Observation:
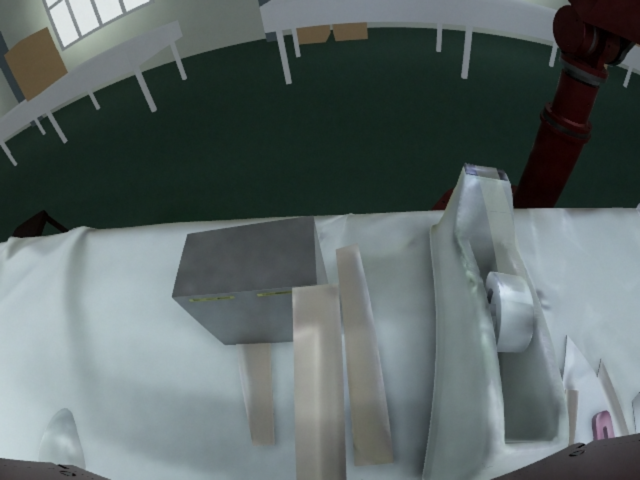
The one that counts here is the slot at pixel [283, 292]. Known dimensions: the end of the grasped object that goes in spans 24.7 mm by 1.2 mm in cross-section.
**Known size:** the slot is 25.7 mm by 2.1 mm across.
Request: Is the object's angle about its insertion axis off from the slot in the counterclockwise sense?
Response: No.
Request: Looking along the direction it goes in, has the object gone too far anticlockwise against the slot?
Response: No
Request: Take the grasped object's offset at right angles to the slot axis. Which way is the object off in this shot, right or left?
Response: It's off to the right.
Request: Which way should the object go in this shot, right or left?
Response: It should go left.
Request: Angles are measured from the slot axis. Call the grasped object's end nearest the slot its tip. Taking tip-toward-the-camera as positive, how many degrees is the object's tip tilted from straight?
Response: 6 degrees
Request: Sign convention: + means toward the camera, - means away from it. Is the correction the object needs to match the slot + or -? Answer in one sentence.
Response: The correction is -.
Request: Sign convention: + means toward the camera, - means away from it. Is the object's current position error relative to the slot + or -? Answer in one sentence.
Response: The error is +.
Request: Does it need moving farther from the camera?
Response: Yes.
